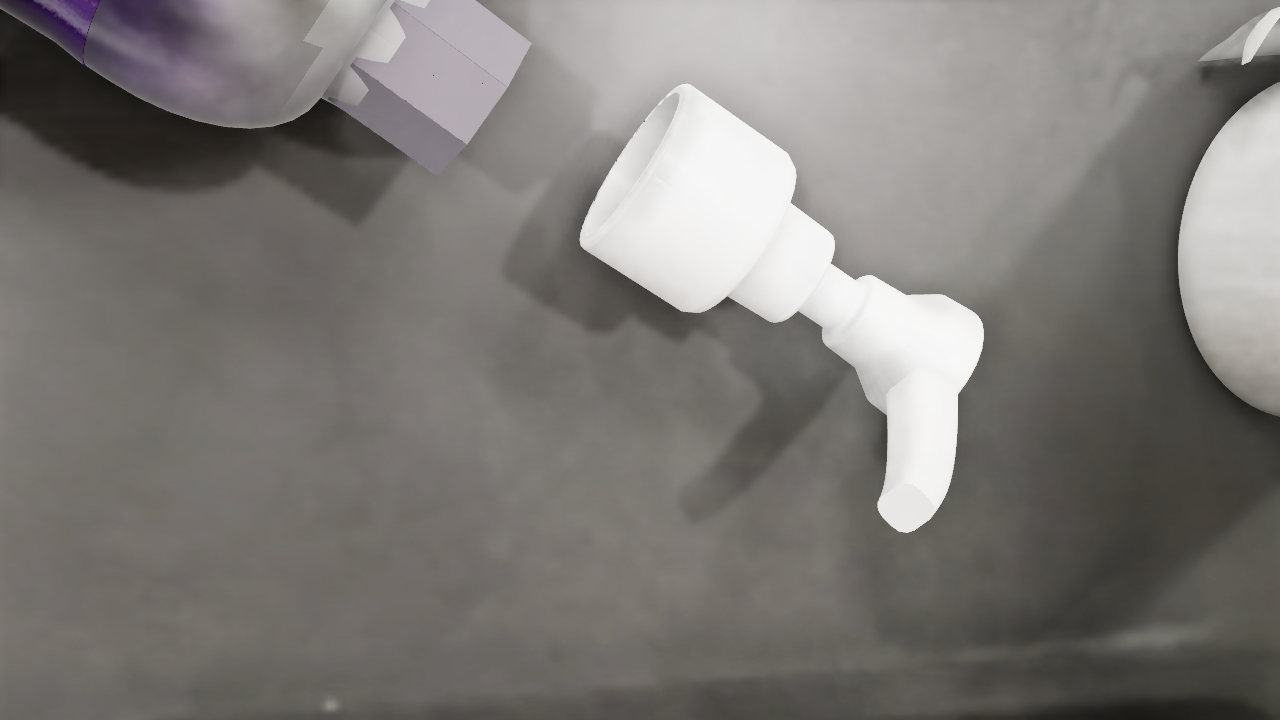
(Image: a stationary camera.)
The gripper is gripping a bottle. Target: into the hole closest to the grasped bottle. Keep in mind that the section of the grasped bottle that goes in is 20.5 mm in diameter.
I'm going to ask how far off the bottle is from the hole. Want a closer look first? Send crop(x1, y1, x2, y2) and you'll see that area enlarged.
crop(230, 0, 740, 510)
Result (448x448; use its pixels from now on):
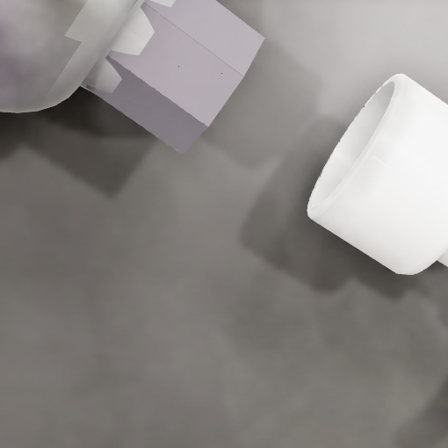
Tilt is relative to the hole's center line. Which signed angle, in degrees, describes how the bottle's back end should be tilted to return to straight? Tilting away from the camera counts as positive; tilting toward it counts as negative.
+4.5°
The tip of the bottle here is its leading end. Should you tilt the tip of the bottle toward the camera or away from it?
toward
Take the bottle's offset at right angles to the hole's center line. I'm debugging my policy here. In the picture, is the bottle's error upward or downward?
Downward
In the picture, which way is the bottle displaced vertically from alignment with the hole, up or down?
Down
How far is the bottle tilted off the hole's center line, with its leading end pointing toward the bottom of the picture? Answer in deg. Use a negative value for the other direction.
2.8
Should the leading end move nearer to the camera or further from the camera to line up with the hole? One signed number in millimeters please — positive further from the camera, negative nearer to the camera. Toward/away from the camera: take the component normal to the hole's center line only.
6.9
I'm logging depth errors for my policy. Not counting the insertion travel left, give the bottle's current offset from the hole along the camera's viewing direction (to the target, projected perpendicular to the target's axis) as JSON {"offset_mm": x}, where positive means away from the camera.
{"offset_mm": -6.9}
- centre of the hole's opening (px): (352, 144)
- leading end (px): (221, 93)
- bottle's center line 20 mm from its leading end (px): (104, 8)
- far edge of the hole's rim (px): (342, 139)
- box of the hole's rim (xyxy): [311, 81, 394, 205]
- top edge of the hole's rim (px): (393, 80)
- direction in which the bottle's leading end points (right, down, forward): [0.78, 0.53, 0.33]
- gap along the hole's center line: 21.5 mm
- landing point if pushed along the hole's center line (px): (342, 172)
